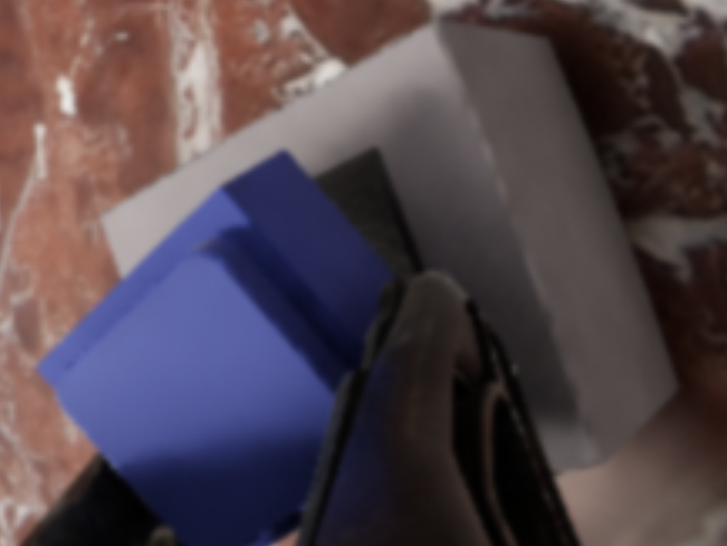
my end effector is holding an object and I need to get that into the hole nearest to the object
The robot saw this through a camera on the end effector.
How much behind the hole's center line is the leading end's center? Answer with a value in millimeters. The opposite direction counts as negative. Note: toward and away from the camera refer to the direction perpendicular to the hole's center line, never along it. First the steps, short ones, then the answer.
Leading end at [281, 333], hole at [317, 330]
Gap along the axis ≈ 10.7 mm
Pushed straight in, it lands at [331, 316]
Its miss has a component of 17.3 px toward the viewer
Scale that way ≈ 6.23 px/mm
Offset = 17.3 / 6.23 = 2.8 mm
So: -2.8
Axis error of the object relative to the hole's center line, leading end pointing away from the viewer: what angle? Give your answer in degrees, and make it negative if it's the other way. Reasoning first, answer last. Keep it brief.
Leading end at [281, 333]
20 mm back along its center line: [218, 403]
If it were straight, that would be at [166, 371]
The difference has a component of 31.1 px toward the viewer
At about 6.84 px/mm, that's 31.1 / 6.84 = 4.5 mm
Its back end leans asin(4.5 / 20) = 13° that way, so its leading end points away from the viewer
So: 13
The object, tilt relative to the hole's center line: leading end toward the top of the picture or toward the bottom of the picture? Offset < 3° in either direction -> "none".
up
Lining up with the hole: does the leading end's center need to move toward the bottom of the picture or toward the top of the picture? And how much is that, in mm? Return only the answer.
1.1 mm down
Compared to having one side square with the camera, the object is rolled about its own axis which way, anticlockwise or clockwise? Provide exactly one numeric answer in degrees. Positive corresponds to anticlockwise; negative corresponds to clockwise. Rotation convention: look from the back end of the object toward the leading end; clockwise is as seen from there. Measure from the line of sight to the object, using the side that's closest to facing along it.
-8
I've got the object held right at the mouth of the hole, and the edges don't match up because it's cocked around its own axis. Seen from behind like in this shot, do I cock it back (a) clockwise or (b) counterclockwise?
a
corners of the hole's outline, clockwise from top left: [189, 253], [372, 162], [468, 421], [270, 474]
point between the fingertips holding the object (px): [308, 385]
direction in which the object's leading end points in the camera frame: [0.34, -0.37, 0.86]
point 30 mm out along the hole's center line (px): [157, 386]
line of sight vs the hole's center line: 37°
